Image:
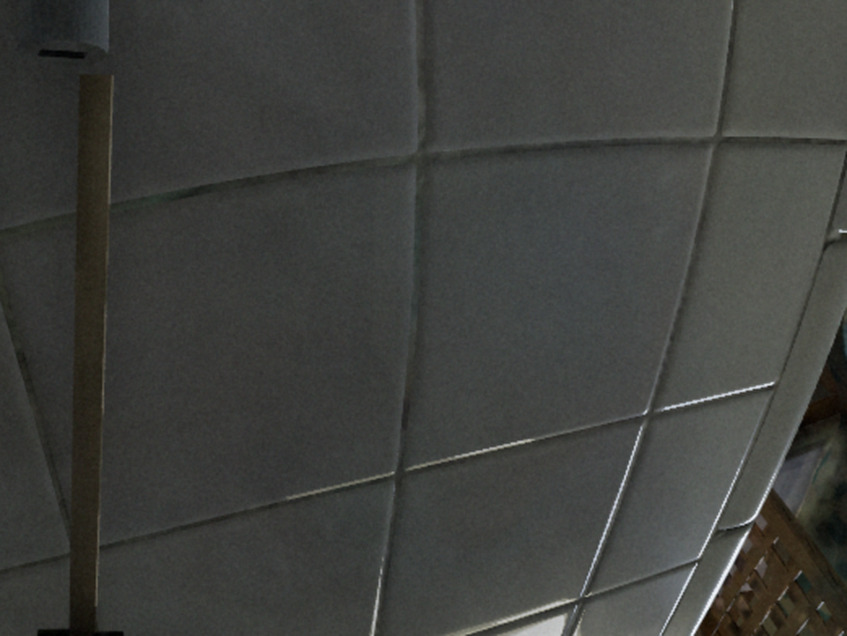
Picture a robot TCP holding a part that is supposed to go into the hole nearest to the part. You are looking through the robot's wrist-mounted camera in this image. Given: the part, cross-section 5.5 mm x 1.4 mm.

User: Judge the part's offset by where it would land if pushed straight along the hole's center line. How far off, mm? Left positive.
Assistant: -5.6 mm
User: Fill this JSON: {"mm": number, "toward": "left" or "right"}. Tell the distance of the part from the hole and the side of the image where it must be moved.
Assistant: {"mm": 5.6, "toward": "left"}
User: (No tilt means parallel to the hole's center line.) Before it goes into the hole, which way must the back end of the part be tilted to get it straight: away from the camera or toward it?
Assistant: The back end must be tilted 12° toward the camera.
